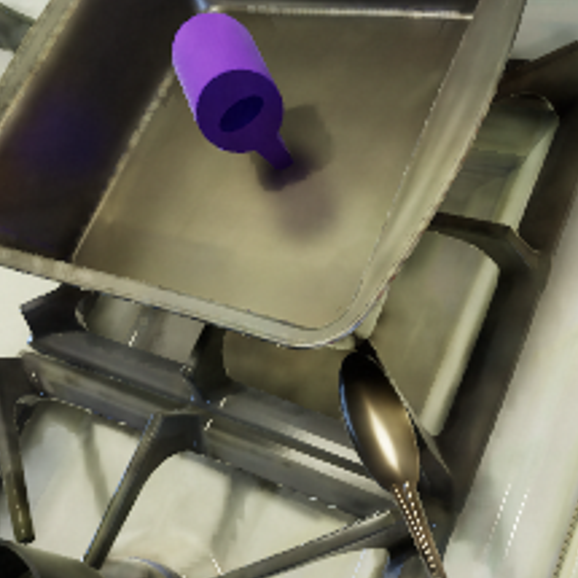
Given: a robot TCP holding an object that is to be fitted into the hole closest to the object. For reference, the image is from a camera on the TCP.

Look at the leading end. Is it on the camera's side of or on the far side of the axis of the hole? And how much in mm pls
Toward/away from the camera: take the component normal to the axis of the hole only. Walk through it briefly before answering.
Leading end at (349, 353), hole at (241, 114)
Gap along the axis ≈ 121.1 mm
Pushed straight in, it lands at (250, 135)
Its miss has a component of 23.7 px away from the camera
Scale that way ≈ 2.19 px/mm
Offset = 23.7 / 2.19 = 10.8 mm
Final answer: 10.8 mm to the far side
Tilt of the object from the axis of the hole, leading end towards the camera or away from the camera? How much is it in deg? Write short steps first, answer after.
If it were straight, the object would be seen about 60° from end-on
It's seen about 56° from end-on
Its rear end leans 60 - 56 = 4° towards the camera, so its leading end points away from the camera
Final answer: 4° away
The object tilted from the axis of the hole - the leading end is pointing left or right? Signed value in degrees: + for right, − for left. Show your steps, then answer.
Leading end at (349, 353)
50 mm back along its center line: (397, 471)
If it were straight, that would be at (403, 472)
The difference has a component of 5.5 px left
At about 3.0 px/mm, that's 5.5 / 3.0 = 1.8 mm
Its rear end leans asin(1.8 / 50) = 2° that way, so its leading end points right
Final answer: 2
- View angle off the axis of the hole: 36°
